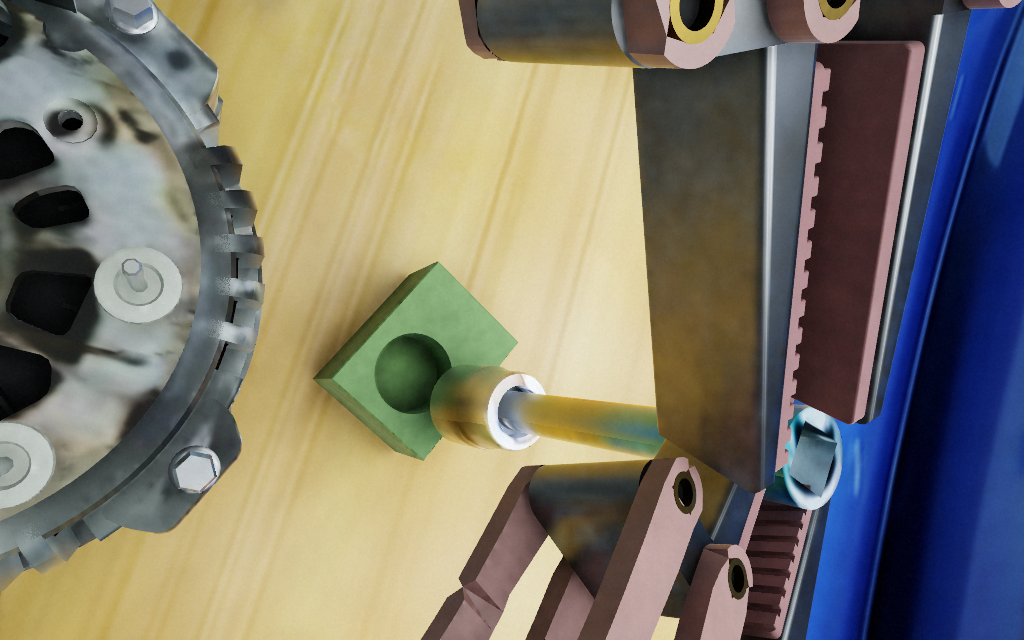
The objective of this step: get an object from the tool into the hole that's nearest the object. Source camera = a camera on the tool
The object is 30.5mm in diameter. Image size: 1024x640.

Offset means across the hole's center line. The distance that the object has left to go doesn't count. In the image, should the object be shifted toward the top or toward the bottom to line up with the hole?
Toward the top

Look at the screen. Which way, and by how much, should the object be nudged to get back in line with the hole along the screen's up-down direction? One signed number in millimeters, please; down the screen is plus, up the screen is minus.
-11.2 mm

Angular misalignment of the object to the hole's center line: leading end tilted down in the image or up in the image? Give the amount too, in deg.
up, 2°

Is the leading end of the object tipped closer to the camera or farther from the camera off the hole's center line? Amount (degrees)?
closer, 10°

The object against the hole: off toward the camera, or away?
away

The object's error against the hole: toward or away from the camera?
Away
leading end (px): (463, 403)
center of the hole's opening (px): (414, 373)
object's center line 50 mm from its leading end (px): (544, 415)
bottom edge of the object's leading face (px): (461, 443)
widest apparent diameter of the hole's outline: 81 px
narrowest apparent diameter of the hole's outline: 77 px
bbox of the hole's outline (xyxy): [374, 333, 451, 413]
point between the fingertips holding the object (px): (773, 403)
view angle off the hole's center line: 18°
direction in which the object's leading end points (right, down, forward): [-0.59, 0.03, 0.81]
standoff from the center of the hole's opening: 12.1 mm
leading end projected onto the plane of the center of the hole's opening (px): (452, 402)
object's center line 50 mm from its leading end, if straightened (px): (522, 408)
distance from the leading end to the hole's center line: 19.9 mm
